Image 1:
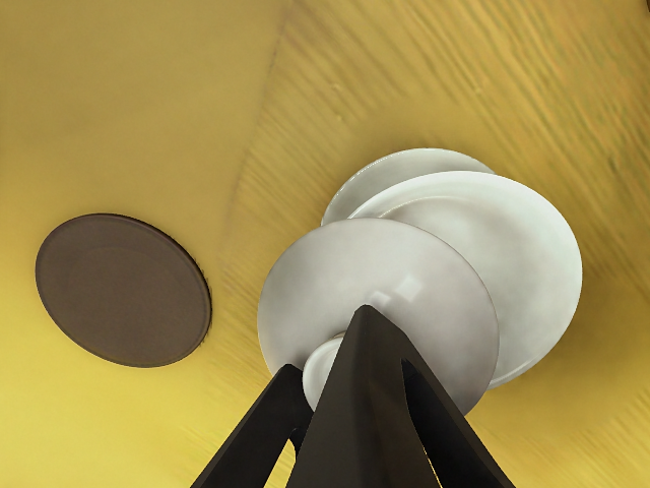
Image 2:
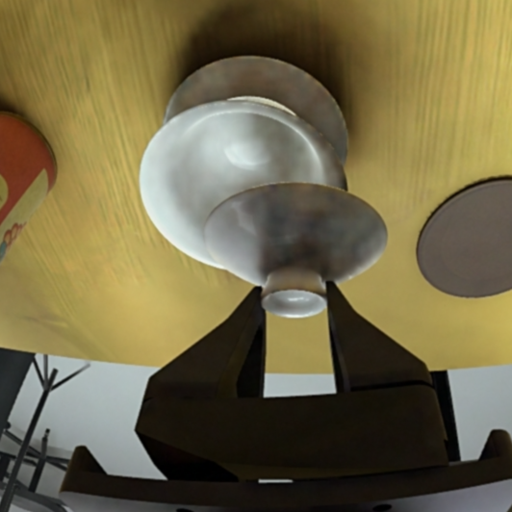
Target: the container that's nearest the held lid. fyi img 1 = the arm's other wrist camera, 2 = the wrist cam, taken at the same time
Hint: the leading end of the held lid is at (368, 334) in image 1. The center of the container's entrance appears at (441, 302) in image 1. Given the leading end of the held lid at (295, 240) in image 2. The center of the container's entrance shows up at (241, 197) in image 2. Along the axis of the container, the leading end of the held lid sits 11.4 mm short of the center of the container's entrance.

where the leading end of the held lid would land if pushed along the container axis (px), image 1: (365, 313)
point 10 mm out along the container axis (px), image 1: (450, 320)
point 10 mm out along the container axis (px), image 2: (238, 212)
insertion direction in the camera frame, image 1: [0.06, -0.37, 0.93]

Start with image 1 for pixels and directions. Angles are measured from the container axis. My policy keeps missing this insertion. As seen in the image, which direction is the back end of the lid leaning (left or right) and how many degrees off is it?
Left, 7 degrees

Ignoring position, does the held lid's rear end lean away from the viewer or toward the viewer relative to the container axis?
toward

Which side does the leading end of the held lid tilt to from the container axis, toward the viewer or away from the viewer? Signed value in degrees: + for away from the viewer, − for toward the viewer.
13
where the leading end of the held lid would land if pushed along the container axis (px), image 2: (296, 222)
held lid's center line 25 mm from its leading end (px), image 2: (294, 295)

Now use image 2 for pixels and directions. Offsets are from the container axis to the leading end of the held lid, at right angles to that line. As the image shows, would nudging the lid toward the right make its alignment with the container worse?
Yes

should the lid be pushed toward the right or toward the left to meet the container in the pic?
toward the left
